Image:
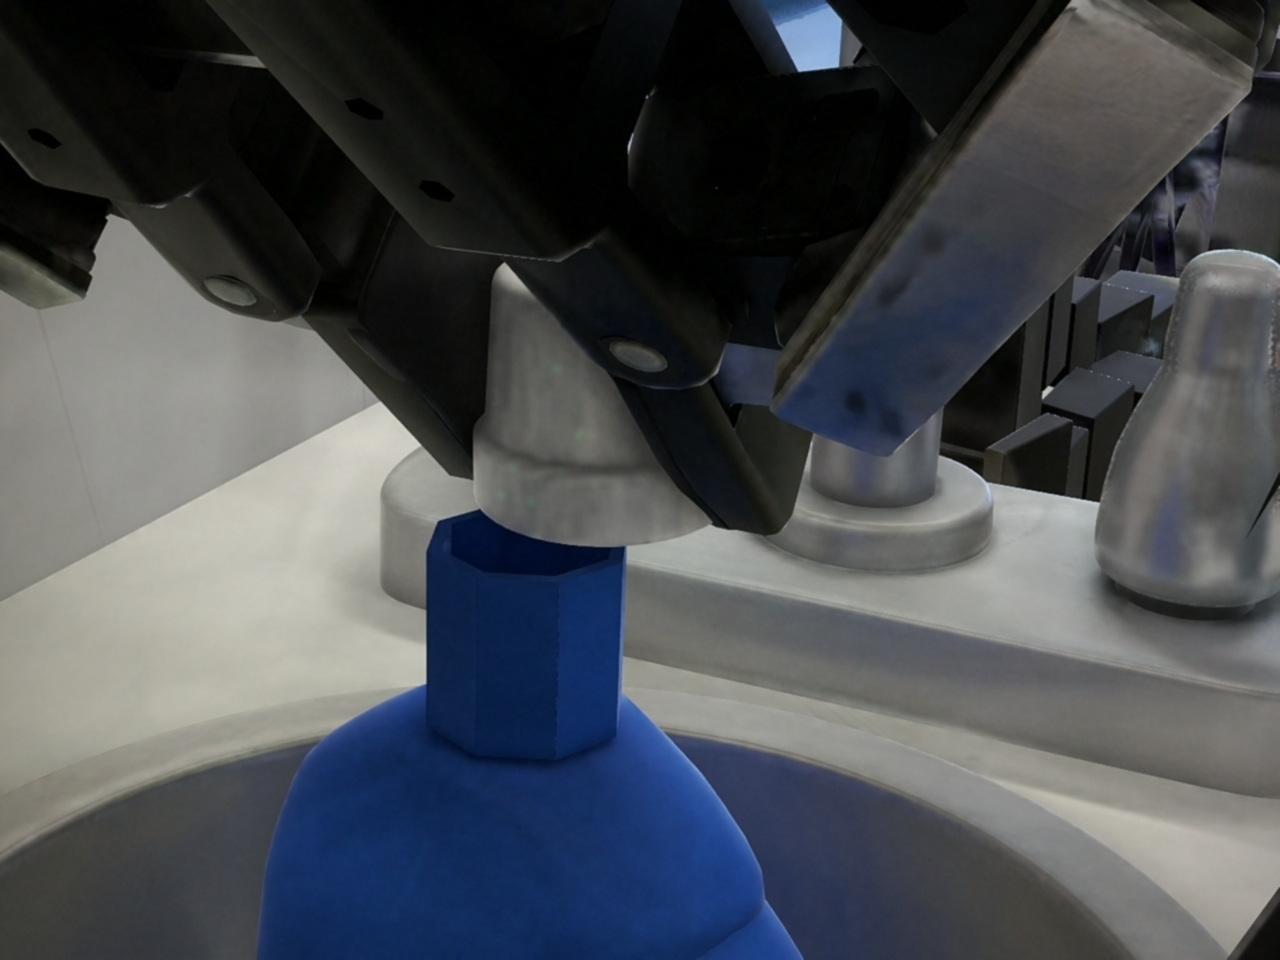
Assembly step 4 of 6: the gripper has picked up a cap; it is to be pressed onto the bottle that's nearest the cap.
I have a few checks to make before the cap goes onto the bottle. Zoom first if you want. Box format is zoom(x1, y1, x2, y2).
zoom(340, 290, 840, 790)
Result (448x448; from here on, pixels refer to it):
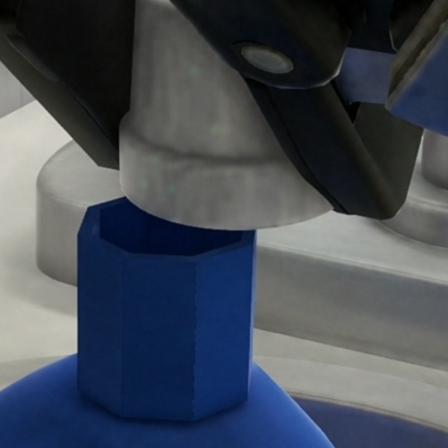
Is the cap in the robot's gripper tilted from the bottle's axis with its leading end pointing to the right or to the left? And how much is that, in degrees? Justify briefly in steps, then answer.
Leading end at [235, 183]
10 mm back along its center line: [237, 97]
If it were straight, that would be at [238, 97]
The difference has a component of 1.1 px to the left
At about 9.28 px/mm, that's 1.1 / 9.28 = 0.1 mm
Its upper end leans asin(0.1 / 10) = 1° that way, so its leading end points to the right
Answer: 1° right
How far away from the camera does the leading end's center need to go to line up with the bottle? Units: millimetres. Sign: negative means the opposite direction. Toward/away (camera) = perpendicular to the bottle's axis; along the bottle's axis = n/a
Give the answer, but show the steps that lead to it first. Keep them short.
Leading end at [235, 183], bottle at [169, 224]
Gap along the axis ≈ 3.4 mm
Pushed straight on, it lands at [235, 212]
Its miss has a component of 13.6 px further from the camera
Scale that way ≈ 3.55 px/mm
Offset = 13.6 / 3.55 = 3.8 mm
Answer: -3.8
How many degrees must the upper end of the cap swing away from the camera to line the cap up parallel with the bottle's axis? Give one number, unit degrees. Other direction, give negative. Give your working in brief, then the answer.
If it were straight, the cap would be seen about 68° from end-on
It's seen about 67° from end-on
Its upper end leans 68 - 67 = 1° nearer to the camera, so its leading end points further from the camera
Answer: 1
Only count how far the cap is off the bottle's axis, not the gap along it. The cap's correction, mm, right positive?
-7.2 mm
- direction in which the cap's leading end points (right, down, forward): [-0.02, 0.92, 0.39]
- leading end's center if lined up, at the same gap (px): [169, 195]
